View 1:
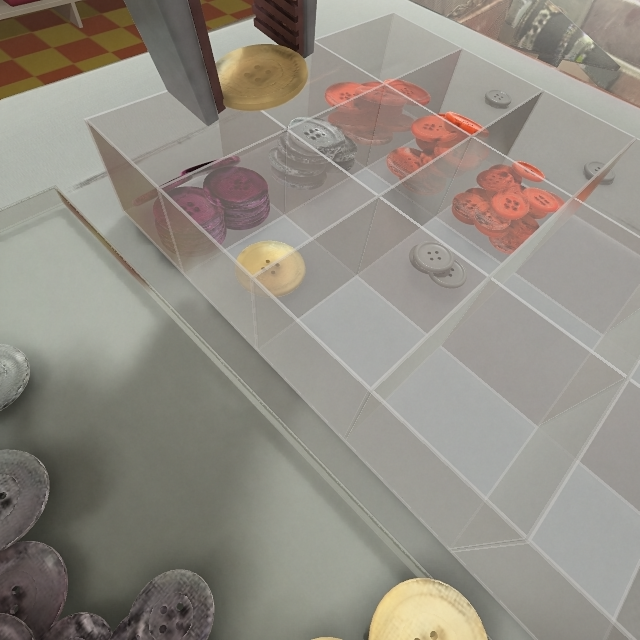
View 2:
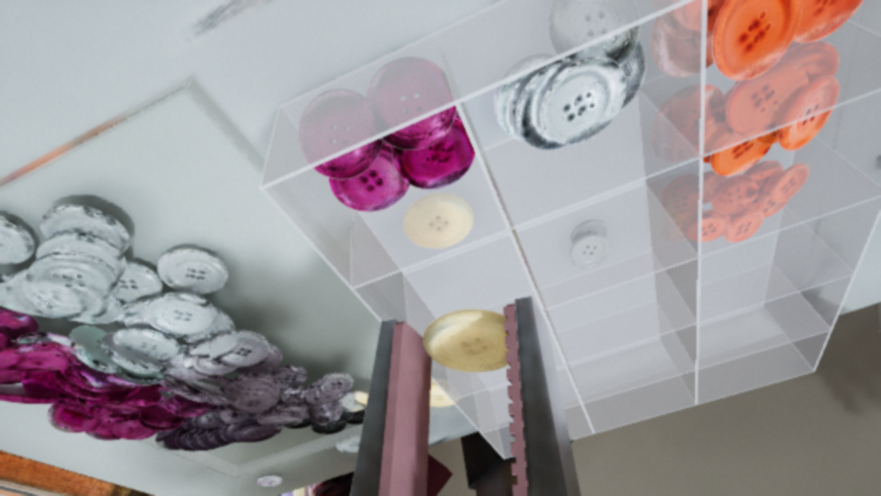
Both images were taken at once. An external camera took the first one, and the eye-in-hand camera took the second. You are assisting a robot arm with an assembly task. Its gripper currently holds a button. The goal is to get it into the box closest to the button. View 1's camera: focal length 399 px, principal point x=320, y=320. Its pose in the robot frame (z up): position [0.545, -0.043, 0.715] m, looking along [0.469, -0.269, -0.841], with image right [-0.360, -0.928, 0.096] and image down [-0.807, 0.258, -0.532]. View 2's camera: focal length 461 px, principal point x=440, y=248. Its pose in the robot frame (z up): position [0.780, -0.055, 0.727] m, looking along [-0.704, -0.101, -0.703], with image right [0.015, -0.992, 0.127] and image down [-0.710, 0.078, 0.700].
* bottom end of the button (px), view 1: x=259, y=81
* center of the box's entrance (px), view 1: x=272, y=192
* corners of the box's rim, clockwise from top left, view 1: x=160, y=188, x=286, y=130, x=376, y=195, x=252, y=275
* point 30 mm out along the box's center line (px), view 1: x=271, y=104
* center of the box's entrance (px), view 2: x=453, y=300
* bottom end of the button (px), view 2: x=474, y=337
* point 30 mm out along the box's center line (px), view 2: x=467, y=374
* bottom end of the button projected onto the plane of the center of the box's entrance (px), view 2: x=459, y=269
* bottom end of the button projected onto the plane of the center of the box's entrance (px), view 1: x=261, y=161
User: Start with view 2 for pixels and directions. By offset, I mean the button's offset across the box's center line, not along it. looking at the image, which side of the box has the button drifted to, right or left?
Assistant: right
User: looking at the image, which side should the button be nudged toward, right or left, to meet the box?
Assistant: left
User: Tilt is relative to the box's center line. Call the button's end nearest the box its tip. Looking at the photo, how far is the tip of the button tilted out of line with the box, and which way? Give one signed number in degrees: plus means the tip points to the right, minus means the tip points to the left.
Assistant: 10.1°
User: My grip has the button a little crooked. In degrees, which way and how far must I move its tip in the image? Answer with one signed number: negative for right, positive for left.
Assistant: 10.1°
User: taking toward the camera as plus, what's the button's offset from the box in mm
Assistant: +16.0 mm
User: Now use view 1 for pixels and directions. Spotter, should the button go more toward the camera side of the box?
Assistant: Yes
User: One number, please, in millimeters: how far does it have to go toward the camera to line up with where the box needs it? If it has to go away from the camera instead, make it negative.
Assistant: +16.1 mm
